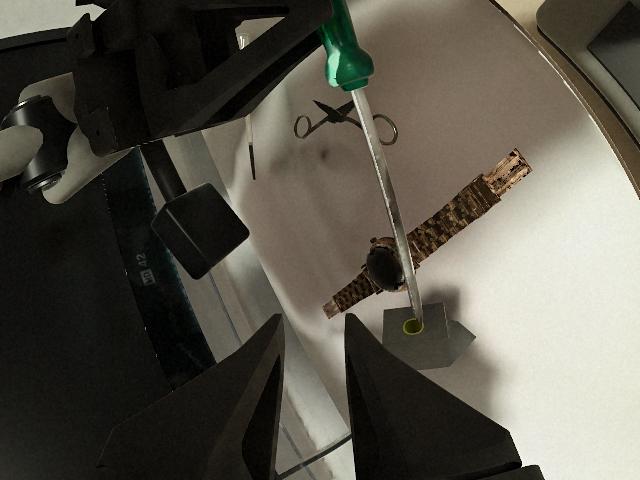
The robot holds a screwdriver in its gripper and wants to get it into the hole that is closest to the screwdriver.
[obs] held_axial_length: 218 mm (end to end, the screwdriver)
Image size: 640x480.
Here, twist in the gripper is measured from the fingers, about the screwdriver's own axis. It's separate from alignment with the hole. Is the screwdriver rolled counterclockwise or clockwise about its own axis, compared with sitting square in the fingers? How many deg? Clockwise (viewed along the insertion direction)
Can't tell exactly from this view: somewhere between 5 degrees counterclockwise and 36 degrees counterclockwise. I'd look again from closer, or from another side.
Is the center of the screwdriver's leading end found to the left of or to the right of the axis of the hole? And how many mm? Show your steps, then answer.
Leading end at (420, 326), hole at (413, 326)
Gap along the axis ≈ 0.7 mm
Pushed straight in, it lands at (421, 326)
Its miss has a component of 7.5 px right
Scale that way ≈ 1.88 px/mm
Offset = 7.5 / 1.88 = 4.0 mm
Answer: right, 4.0 mm
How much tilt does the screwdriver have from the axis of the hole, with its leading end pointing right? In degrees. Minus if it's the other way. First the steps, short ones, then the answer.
Leading end at (420, 326)
50 mm back along its center line: (401, 242)
If it were straight, that would be at (409, 250)
The difference has a component of 6.2 px left
At about 2.27 px/mm, that's 6.2 / 2.27 = 2.7 mm
Its rear end leans asin(2.7 / 50) = 3° that way, so its leading end points right
Answer: 3
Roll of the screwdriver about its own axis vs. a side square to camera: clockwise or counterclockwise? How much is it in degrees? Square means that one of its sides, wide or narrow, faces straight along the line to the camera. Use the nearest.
Unclear from this view: somewhere between 16 degrees clockwise and 15 degrees counterclockwise. I'd look again from closer, or from another side.
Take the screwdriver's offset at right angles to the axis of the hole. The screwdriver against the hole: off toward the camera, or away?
toward the camera
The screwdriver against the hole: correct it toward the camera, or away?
away
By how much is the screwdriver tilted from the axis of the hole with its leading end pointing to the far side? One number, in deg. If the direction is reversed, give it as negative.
-10
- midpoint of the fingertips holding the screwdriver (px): (337, 4)
